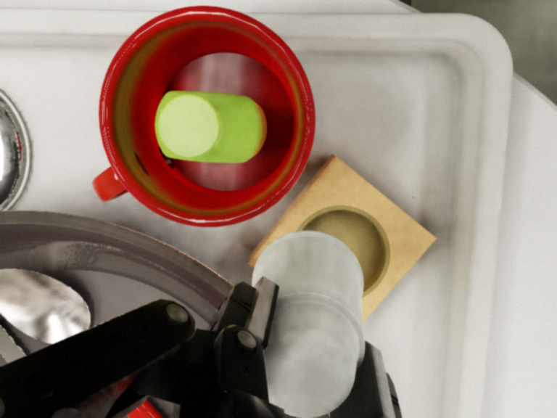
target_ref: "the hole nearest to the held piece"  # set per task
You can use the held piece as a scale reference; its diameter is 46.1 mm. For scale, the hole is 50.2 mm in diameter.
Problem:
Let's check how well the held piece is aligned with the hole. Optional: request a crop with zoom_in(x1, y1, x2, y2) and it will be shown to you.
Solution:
zoom_in(200, 138, 480, 418)
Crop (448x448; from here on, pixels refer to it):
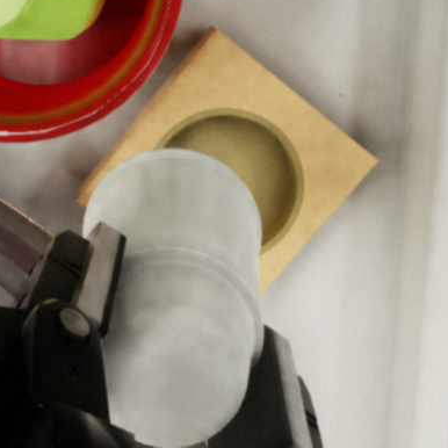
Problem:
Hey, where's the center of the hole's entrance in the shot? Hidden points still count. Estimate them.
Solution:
x=223, y=187
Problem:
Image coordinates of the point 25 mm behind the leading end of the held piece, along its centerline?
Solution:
x=170, y=275
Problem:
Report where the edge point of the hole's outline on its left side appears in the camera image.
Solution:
x=150, y=187
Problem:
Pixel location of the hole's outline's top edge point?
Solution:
x=225, y=114
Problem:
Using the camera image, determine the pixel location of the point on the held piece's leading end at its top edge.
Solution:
x=172, y=147
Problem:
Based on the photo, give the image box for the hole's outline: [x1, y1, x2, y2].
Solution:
[150, 115, 296, 257]
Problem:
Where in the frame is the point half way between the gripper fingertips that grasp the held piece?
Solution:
x=164, y=310
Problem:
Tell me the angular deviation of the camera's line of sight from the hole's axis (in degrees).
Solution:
16
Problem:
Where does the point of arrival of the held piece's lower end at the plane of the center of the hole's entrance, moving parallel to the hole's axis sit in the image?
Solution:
x=163, y=173
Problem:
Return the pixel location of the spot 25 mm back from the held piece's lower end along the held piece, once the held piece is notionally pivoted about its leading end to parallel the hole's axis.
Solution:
x=176, y=264
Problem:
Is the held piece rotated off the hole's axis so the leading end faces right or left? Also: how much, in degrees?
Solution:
3° right
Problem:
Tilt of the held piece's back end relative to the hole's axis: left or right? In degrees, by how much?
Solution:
3° left
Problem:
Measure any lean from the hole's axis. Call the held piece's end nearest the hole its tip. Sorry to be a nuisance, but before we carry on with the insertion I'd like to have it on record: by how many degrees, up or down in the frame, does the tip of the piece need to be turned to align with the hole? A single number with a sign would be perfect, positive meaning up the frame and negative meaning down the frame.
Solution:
-6°
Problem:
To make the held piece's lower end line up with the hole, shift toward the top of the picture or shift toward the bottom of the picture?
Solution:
Down
